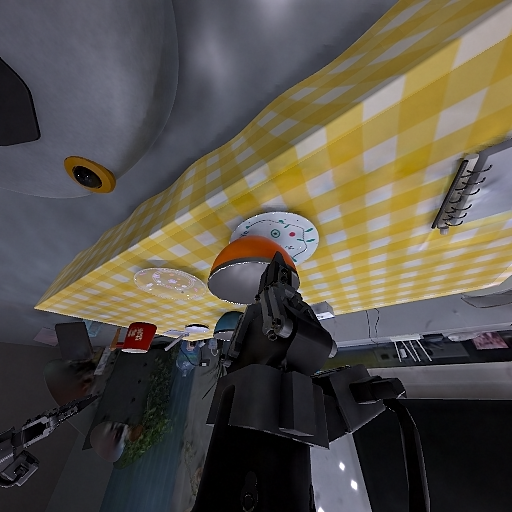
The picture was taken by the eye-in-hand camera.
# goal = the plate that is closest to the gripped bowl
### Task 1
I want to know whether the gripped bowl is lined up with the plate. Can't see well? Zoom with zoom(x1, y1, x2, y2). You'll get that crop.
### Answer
zoom(100, 160, 330, 390)
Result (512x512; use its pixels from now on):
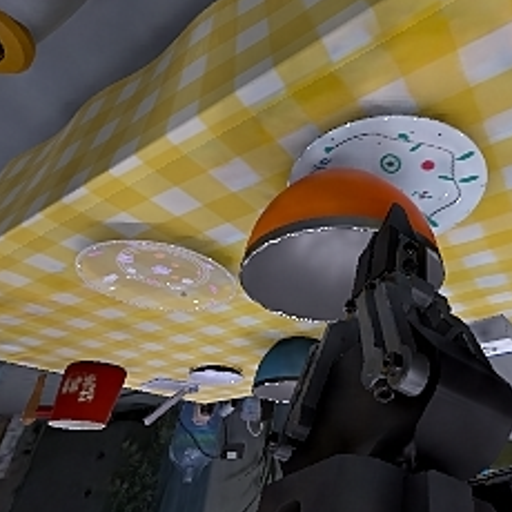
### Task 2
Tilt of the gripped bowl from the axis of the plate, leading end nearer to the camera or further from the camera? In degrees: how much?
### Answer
0°
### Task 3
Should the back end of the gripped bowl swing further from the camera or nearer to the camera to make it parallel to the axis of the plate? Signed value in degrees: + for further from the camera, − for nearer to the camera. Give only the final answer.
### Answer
0
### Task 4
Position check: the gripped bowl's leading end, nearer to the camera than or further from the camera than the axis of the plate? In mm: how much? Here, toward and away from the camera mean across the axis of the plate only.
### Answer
Hard to tell from this view: somewhere between 10.0 mm nearer and 1.0 mm further. I'd look again from closer, or from another side.
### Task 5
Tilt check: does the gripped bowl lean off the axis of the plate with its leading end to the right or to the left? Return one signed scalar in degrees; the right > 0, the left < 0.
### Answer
0
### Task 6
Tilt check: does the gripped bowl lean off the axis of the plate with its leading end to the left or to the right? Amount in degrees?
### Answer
0°
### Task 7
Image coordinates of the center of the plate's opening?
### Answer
(386, 196)
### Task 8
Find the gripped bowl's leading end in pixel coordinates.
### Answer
(341, 199)
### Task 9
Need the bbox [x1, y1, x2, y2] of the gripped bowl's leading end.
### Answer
[293, 165, 389, 227]
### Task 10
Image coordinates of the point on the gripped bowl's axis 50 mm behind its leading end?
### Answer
(342, 259)
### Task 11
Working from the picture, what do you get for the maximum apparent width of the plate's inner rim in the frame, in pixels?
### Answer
177 px
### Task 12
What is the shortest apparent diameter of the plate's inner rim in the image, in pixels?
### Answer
115 px
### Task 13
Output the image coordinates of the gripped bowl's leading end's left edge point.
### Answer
(293, 202)
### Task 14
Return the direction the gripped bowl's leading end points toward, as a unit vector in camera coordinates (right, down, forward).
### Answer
[-0.02, -0.79, 0.61]
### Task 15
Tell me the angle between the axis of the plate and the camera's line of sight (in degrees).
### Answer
50°
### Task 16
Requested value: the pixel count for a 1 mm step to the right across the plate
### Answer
1.4
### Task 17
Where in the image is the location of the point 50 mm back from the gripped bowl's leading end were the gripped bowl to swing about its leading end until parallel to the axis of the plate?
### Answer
(342, 259)
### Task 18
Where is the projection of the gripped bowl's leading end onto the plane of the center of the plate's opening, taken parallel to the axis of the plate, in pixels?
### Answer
(341, 196)
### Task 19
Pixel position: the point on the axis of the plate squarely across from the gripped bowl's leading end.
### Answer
(386, 199)
